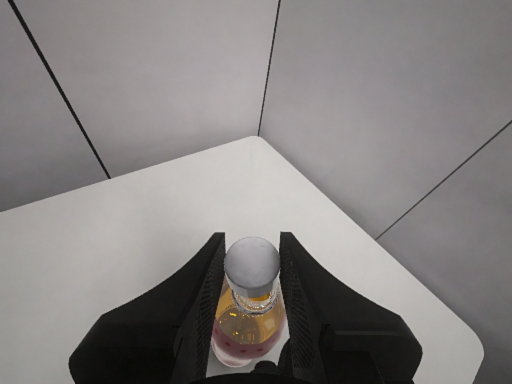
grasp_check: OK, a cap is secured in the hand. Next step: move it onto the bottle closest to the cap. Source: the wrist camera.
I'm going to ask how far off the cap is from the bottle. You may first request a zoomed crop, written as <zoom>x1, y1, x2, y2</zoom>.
<zoom>210, 210, 320, 320</zoom>
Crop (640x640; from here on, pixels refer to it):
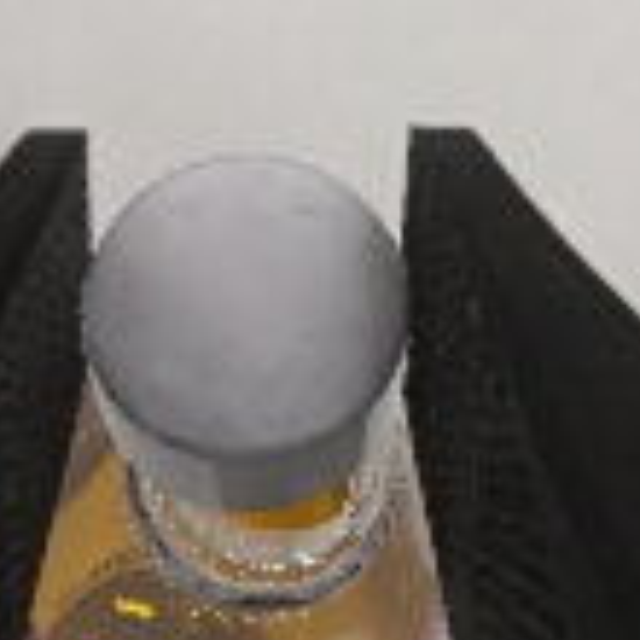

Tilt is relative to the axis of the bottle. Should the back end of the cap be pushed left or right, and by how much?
Right, 9°

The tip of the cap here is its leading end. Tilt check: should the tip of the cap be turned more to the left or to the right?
left

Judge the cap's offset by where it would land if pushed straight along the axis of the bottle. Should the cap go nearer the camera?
Yes

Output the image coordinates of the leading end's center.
x=249, y=353

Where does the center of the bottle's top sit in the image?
x=280, y=407

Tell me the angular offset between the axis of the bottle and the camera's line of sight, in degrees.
20°

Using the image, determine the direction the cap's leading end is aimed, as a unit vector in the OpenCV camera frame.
[0.01, 0.73, 0.69]

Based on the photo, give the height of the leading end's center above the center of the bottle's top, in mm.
6 mm

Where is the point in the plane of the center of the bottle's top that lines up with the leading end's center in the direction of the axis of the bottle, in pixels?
x=242, y=374

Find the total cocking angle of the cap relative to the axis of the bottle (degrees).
10°
